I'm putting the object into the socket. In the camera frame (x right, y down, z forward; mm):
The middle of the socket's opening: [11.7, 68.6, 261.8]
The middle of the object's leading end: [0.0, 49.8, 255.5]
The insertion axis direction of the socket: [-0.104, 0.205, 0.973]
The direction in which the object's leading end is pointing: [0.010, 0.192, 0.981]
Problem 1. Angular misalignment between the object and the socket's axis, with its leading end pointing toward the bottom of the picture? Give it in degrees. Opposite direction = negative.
-1
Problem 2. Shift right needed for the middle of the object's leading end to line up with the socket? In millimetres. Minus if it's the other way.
12.7
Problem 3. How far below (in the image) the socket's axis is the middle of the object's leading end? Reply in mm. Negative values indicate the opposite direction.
-17.1
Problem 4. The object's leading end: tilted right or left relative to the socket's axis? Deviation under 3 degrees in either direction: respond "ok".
Right
